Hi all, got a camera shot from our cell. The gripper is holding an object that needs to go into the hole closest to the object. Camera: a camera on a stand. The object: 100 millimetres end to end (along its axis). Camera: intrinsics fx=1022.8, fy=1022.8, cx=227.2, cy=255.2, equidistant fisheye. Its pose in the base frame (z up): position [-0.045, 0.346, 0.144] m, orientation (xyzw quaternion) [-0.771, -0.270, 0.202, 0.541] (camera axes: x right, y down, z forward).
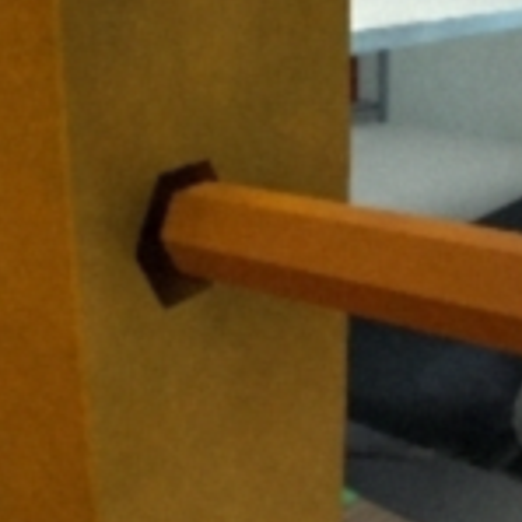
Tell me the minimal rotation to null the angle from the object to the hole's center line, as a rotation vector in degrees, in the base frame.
[0, 3, 1]

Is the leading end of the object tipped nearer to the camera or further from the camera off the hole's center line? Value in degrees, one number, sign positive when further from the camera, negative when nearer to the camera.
3

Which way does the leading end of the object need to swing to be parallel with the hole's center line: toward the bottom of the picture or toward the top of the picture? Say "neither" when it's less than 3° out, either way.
neither

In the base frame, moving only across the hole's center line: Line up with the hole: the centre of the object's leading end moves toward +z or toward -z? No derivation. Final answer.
-z

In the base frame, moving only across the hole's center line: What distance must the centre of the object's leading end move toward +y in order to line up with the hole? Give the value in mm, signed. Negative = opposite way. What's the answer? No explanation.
3.8

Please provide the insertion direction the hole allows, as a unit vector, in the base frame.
[-1.00, 0.00, 0.00]

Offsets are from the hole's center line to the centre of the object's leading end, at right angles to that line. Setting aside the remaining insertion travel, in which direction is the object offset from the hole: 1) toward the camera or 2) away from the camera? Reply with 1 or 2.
1

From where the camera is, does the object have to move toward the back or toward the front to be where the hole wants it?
back
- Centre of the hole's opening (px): [186, 234]
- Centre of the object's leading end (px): [186, 225]
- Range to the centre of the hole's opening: 8.5 cm
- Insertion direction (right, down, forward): [-0.77, -0.20, 0.60]
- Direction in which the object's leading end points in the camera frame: [-0.75, -0.15, 0.64]

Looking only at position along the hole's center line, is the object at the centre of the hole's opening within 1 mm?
No
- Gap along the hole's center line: 3.5 mm
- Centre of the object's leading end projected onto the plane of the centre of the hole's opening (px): [153, 217]
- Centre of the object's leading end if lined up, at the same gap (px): [218, 241]
